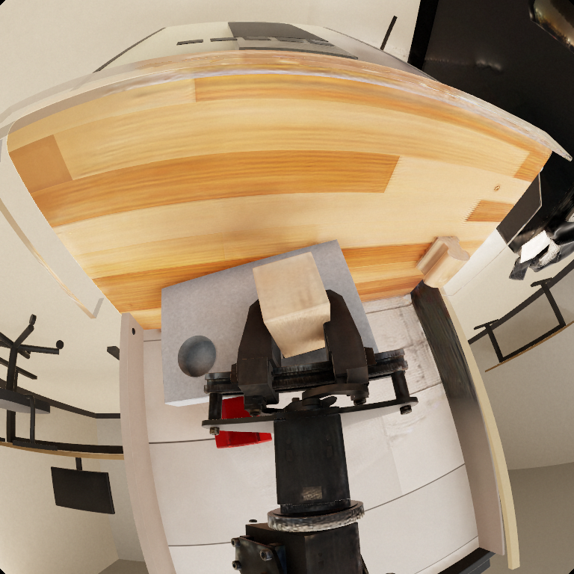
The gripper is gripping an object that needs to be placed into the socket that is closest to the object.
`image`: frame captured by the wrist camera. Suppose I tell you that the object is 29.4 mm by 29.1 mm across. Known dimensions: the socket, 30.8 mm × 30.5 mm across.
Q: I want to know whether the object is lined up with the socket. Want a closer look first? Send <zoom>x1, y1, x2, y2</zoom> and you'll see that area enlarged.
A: <zoom>230, 270, 350, 390</zoom>
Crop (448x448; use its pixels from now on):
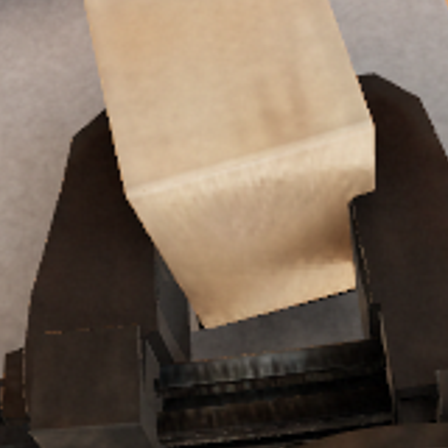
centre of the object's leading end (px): (268,228)
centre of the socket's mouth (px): (257,228)
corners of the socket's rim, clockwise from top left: (156,172), (319,129), (365,287), (190,332)
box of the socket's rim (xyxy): [156, 129, 365, 332]
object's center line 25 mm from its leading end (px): (252,172)
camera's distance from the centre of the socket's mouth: 18.2 cm
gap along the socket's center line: 3.1 mm
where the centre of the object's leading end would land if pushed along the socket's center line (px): (270,234)

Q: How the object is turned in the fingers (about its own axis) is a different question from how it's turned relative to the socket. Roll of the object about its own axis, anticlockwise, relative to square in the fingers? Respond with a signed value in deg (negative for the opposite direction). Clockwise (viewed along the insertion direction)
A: 9

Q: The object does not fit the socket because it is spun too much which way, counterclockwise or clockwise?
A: counterclockwise

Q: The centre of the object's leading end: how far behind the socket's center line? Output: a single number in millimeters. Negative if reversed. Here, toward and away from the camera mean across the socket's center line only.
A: -1.8

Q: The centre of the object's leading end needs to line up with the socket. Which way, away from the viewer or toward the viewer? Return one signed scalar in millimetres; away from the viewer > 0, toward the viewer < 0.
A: 1.8

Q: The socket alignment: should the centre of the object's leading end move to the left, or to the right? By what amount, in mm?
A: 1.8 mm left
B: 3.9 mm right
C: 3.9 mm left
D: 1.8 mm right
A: A
